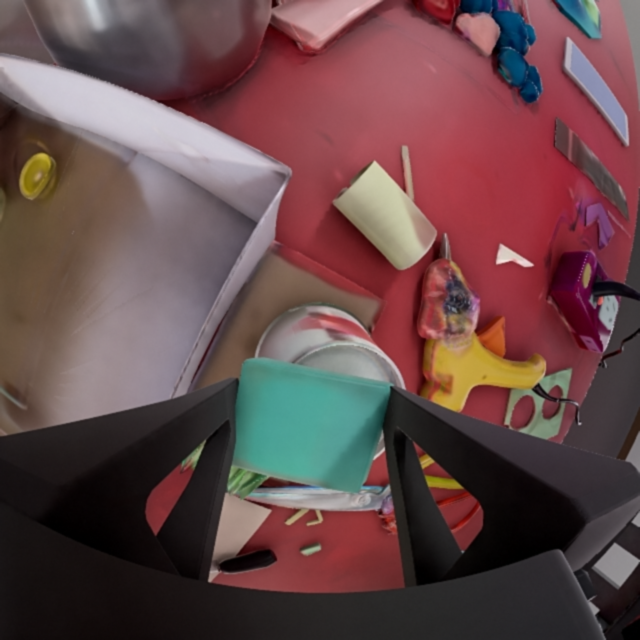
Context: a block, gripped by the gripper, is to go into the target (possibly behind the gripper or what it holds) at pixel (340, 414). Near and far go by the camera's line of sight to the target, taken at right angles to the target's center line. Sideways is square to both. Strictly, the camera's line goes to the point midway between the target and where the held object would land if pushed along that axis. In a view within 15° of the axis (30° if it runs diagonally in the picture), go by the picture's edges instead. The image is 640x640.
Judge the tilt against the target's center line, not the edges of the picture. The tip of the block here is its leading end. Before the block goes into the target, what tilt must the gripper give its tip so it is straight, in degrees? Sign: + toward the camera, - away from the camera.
+4.7°
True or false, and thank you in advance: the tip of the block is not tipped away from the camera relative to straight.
False
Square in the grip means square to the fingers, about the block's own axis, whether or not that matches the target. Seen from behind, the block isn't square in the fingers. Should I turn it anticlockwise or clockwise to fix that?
anticlockwise
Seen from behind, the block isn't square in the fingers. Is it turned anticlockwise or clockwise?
clockwise
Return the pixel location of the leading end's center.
x=314, y=426
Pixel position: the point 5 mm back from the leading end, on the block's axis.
x=314, y=432
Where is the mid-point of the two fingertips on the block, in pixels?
x=312, y=400
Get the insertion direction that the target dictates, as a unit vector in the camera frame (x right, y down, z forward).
[-0.19, -0.11, 0.98]
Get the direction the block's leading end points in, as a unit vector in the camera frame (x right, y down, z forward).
[-0.03, -0.10, 0.99]
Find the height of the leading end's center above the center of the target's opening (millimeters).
6.8 mm
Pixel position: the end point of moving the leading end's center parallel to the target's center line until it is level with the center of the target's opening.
x=311, y=418
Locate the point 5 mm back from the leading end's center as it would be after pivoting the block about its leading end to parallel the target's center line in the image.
x=317, y=432
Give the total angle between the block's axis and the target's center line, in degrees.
9.4°
